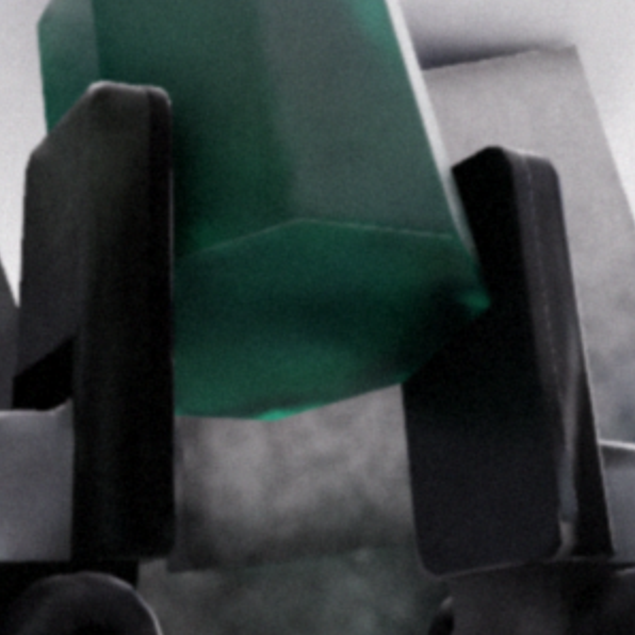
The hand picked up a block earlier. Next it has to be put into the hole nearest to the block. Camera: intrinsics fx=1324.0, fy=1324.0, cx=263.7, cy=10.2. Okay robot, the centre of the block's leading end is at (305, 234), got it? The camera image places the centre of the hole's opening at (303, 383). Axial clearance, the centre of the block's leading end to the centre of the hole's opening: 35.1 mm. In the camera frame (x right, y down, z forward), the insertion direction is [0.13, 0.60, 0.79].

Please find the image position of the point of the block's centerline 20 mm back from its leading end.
(245, 151)
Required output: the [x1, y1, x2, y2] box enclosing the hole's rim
[142, 212, 493, 581]
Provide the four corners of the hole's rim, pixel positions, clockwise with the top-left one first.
(142, 261), (422, 212), (493, 526), (165, 581)
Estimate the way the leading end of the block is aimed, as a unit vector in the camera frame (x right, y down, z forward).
[0.33, 0.55, 0.77]
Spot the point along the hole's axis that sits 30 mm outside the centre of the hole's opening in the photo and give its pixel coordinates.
(275, 282)
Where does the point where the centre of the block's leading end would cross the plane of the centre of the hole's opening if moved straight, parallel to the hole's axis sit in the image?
(333, 358)
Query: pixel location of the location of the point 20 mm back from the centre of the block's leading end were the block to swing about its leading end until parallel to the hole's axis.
(284, 140)
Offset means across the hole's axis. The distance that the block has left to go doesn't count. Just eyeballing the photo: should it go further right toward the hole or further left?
It should go further left.
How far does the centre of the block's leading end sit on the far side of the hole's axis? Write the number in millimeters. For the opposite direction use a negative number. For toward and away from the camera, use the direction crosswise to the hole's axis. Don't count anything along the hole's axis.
2.3
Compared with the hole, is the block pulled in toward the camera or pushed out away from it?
Pushed out
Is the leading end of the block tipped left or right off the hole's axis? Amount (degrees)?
12° right
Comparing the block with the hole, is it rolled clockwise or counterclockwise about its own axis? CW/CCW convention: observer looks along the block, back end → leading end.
Counterclockwise
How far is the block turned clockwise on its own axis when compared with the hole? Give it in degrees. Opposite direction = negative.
-3
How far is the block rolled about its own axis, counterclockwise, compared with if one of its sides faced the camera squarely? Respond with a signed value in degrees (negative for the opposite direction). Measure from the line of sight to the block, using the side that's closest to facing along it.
-21
